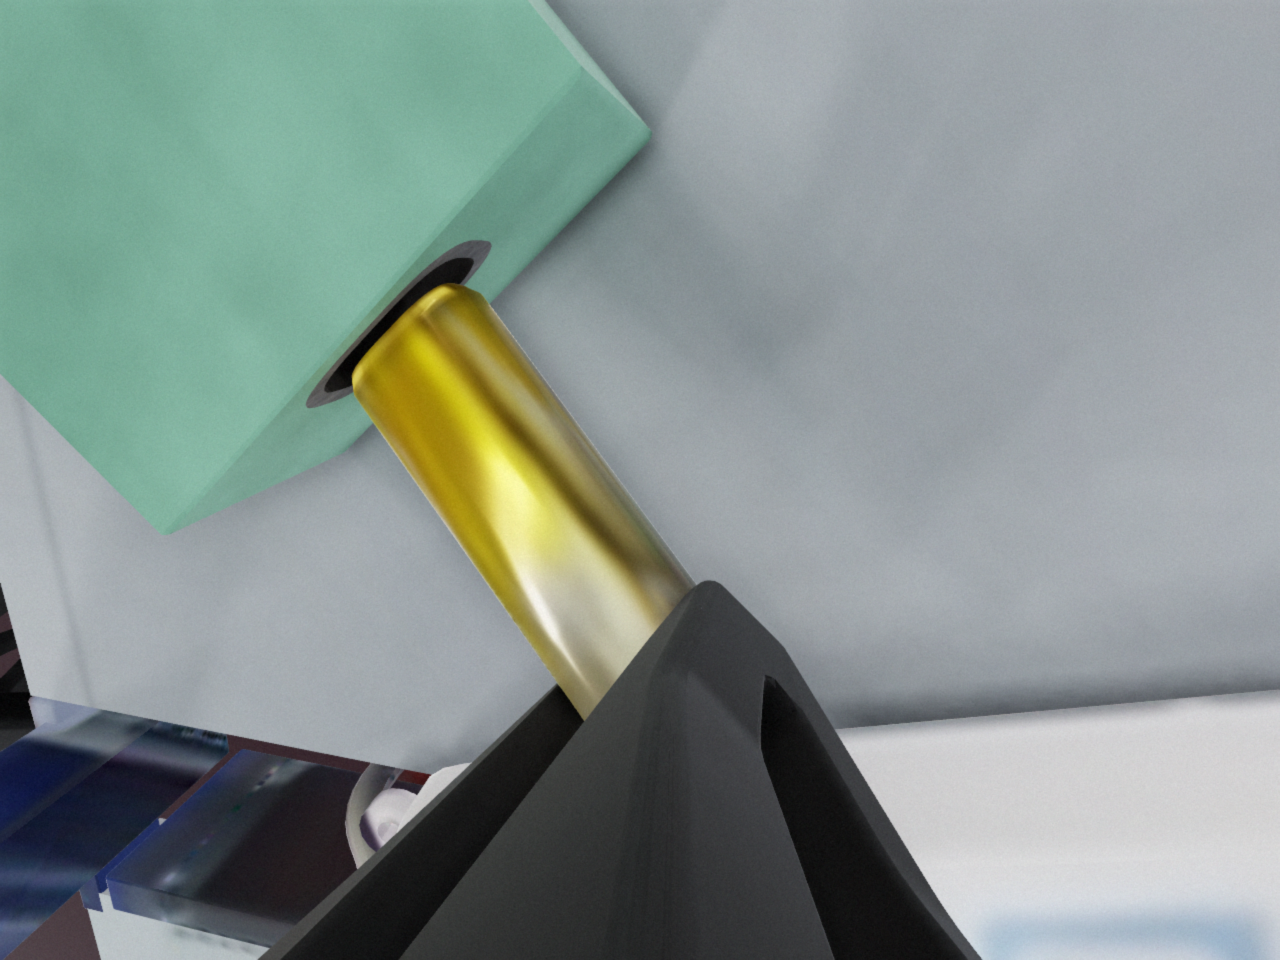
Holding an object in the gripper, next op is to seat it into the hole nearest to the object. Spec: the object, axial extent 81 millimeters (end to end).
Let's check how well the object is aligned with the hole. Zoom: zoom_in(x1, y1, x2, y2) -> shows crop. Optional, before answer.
zoom_in(110, 160, 800, 850)
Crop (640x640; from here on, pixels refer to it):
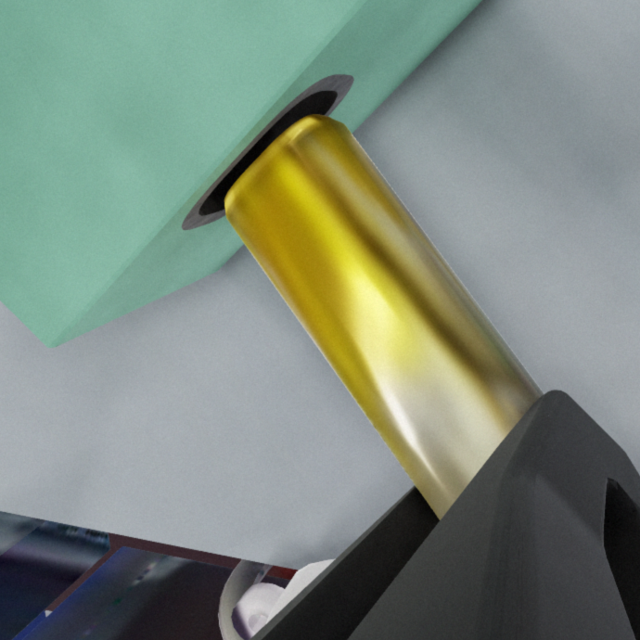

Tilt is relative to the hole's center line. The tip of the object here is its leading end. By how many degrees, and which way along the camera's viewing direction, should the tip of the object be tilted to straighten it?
12° toward the camera

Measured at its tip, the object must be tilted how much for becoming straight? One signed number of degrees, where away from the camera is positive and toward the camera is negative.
-12°

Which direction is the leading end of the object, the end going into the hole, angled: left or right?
right

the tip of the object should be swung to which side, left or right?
left

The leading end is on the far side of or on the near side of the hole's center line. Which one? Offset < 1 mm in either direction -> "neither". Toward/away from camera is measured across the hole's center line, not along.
neither
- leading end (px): (276, 159)
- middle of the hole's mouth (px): (268, 154)
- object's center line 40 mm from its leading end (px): (447, 396)
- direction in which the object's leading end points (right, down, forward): [-0.59, -0.80, 0.10]
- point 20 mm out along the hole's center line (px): (367, 264)
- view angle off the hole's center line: 76°
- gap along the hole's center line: 1.1 mm
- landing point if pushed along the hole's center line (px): (270, 153)
